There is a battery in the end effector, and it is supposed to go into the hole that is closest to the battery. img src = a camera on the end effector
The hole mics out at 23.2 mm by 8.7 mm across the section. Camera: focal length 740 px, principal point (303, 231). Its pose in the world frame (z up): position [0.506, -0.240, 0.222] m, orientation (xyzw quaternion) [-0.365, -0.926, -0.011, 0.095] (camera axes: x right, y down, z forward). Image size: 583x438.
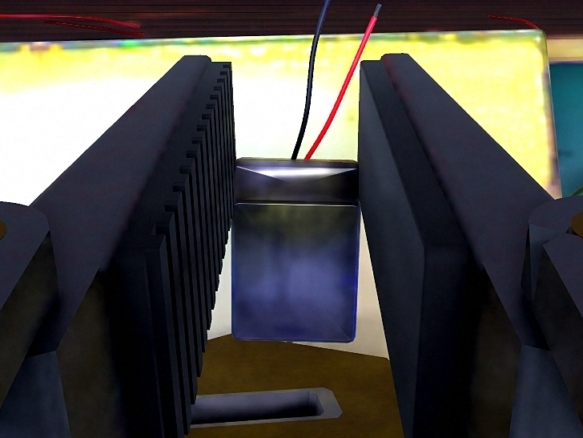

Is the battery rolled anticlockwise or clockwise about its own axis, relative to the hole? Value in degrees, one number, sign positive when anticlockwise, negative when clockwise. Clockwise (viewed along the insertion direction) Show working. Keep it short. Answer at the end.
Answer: Across its leading end, its midline runs from (232, 335) to (354, 338)
Matched to the hole, that would run from (232, 340) to (352, 333)
So it's rolled about 11° clockwise
Answer: -11

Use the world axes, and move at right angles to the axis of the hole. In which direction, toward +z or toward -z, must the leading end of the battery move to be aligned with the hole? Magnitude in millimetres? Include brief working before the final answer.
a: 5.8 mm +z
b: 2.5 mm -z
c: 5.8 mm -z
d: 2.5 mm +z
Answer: Move to the right ≈ -6.9 mm, along [-0.71, 0.69, 0.14]
Move away from the viewer ≈ -3.7 mm, along [-0.30, -0.11, -0.95]
z: -6.9 × 0.14 + -3.7 × -0.95 = 2.5 mm
Answer: d

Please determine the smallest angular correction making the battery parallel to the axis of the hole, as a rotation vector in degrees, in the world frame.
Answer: [1, -1, 0]

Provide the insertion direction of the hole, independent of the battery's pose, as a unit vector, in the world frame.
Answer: [0.63, 0.72, -0.29]

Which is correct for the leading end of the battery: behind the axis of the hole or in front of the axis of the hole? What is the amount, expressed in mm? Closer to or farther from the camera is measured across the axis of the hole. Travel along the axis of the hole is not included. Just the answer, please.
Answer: behind, 3.7 mm

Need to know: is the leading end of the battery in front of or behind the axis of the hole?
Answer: behind

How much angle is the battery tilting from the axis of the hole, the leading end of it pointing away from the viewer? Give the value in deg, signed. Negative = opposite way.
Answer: 1

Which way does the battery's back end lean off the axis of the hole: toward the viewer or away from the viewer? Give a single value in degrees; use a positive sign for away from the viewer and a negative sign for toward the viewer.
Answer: -1

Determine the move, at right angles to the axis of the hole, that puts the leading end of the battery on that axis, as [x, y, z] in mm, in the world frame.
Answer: [6.1, -4.3, 2.5]

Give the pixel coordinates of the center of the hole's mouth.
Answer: (249, 407)

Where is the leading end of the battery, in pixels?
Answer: (293, 336)

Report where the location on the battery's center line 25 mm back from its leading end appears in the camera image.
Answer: (296, 186)

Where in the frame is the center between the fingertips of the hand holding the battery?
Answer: (296, 130)

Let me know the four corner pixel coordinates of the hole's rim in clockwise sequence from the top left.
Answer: (176, 399), (315, 390), (326, 415), (177, 425)

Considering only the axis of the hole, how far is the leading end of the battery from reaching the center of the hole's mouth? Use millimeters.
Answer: 10.6 mm

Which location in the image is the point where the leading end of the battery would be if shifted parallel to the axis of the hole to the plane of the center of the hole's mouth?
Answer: (292, 396)
